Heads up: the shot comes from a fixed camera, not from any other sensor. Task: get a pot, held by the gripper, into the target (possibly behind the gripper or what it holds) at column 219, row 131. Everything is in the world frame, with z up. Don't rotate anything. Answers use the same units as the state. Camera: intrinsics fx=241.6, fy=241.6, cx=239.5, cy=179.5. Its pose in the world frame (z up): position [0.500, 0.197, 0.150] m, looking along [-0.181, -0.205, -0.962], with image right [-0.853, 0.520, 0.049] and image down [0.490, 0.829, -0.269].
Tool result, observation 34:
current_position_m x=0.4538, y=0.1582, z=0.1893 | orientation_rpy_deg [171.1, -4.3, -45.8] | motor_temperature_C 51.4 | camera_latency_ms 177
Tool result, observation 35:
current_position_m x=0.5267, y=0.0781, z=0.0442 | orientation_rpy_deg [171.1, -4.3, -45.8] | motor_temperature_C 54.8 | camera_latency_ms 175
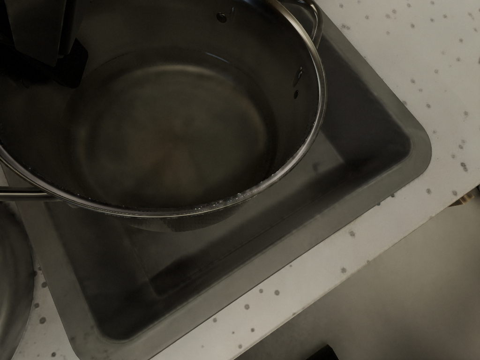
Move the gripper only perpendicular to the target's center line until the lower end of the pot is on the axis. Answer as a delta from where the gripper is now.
x=-0.0261, y=0.0045, z=0.0000
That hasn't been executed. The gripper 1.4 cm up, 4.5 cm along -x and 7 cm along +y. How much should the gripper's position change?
x=-0.0450, y=0.0700, z=0.0140
